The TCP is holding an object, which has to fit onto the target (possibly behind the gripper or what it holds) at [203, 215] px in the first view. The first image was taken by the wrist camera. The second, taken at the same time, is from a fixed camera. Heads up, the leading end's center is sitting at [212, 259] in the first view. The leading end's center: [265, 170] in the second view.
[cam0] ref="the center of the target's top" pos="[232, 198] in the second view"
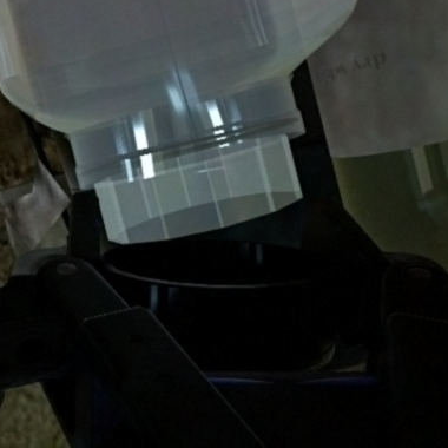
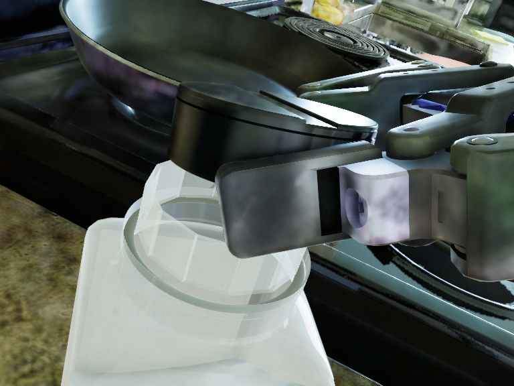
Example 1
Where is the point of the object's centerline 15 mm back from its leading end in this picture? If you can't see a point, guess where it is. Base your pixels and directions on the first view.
[212, 321]
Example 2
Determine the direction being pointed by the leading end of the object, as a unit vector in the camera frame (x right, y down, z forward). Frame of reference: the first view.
[-0.01, -1.00, -0.06]
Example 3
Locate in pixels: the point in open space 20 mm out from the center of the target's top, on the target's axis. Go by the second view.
[251, 135]
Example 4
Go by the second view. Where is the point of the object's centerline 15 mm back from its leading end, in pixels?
[276, 117]
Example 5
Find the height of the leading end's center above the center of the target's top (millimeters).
9.6 mm
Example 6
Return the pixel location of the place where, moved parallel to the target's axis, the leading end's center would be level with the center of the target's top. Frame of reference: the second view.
[255, 198]
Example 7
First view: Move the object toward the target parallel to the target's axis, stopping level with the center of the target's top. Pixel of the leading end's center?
[202, 220]
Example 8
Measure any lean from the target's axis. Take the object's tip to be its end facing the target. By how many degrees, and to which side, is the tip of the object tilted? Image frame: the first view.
14° to the right
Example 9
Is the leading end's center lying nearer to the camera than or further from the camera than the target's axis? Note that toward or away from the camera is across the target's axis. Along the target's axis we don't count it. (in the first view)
Nearer
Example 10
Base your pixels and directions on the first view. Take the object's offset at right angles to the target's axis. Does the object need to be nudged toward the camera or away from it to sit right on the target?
Away from it
